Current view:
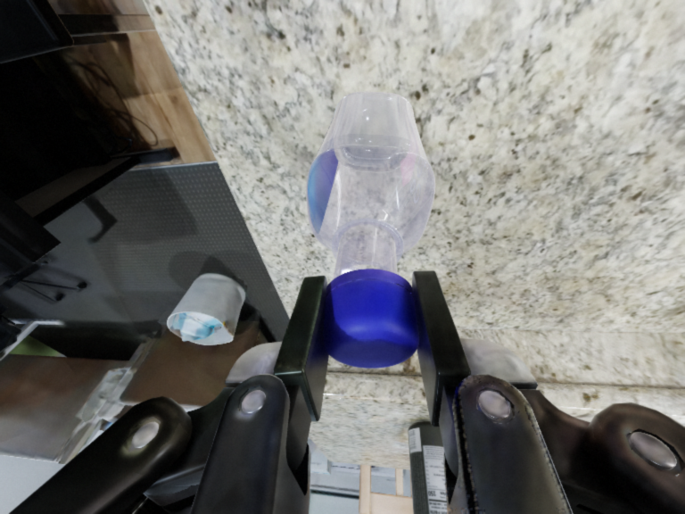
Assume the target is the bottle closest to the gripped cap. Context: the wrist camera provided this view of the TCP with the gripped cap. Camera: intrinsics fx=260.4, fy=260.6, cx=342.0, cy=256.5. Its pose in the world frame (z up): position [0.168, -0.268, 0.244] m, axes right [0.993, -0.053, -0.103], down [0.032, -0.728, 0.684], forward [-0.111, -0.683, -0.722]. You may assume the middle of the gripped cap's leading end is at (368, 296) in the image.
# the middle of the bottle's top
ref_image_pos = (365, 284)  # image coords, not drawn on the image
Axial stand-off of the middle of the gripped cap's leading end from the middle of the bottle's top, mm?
9.7 mm
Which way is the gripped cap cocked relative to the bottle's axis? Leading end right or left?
left
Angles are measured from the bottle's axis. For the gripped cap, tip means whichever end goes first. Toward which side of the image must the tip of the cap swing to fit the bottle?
Right
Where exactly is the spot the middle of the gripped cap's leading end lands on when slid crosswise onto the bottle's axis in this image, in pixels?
(363, 304)
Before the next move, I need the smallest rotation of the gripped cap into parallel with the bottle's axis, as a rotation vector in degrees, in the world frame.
[-4, -3, 0]
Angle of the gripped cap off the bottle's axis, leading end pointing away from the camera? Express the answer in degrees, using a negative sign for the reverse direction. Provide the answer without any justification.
-4
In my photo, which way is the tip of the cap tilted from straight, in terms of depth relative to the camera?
Toward the camera
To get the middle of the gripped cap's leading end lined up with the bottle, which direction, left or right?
left
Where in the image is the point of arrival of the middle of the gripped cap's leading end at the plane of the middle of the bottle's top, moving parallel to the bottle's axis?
(369, 275)
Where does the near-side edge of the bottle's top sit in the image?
(365, 260)
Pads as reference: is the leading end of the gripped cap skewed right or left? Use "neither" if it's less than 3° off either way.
neither
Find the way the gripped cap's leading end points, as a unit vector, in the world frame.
[-0.06, 0.07, -1.00]
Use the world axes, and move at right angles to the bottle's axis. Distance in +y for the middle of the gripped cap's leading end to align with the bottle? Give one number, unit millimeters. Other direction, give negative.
-4.8
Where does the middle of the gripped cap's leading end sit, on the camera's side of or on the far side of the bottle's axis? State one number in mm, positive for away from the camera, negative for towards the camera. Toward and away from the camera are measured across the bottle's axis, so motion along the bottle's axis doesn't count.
-4.9
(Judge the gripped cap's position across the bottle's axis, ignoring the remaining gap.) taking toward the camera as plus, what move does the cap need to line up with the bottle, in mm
-4.9 mm
